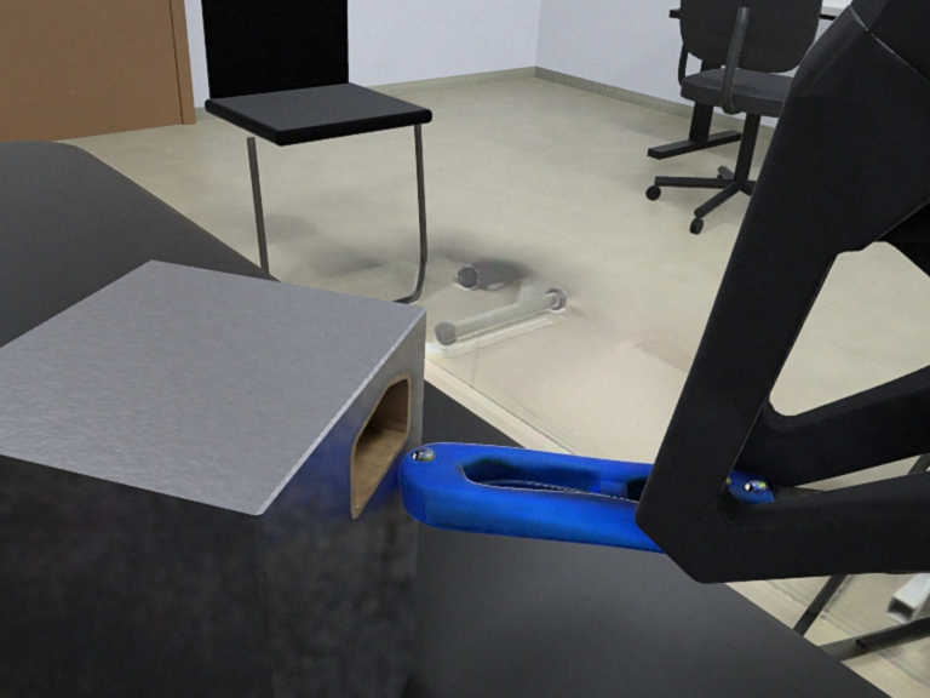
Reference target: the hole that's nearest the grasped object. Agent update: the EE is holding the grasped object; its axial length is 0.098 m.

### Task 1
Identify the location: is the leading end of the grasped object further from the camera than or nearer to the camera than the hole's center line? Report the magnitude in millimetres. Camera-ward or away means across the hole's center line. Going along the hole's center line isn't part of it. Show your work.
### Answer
Leading end at (401, 477), hole at (383, 433)
Gap along the axis ≈ 0.9 mm
Pushed straight in, it lands at (397, 476)
Its miss has a component of 22.6 px further from the camera
Scale that way ≈ 1.63 px/mm
Offset = 22.6 / 1.63 = 13.9 mm
=> Further, 13.9 mm
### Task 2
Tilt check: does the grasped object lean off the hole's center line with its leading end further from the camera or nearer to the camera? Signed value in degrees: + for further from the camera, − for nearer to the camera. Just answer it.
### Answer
+4
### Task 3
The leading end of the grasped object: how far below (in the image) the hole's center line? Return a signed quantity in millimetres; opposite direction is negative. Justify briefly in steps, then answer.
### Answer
Leading end at (401, 477), hole at (383, 433)
Gap along the axis ≈ 0.9 mm
Pushed straight in, it lands at (397, 476)
Its miss has a component of 38.6 px toward the bottom of the picture
Scale that way ≈ 5.9 px/mm
Offset = 38.6 / 5.9 = 6.5 mm
=> +6.5
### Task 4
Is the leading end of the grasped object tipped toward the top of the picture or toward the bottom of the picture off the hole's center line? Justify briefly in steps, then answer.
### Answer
Leading end at (401, 477)
30 mm back along its center line: (569, 494)
If it were straight, that would be at (567, 513)
The difference has a component of 19.8 px toward the top of the picture
At about 5.96 px/mm, that's 19.8 / 5.96 = 3.3 mm
Its back end leans asin(3.3 / 30) = 6° that way, so its leading end points toward the bottom of the picture
=> Down
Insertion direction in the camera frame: [-0.96, -0.17, 0.22]
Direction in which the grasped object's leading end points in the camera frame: [-0.96, -0.06, 0.27]
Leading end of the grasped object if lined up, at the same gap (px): (388, 435)
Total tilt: 7 degrees
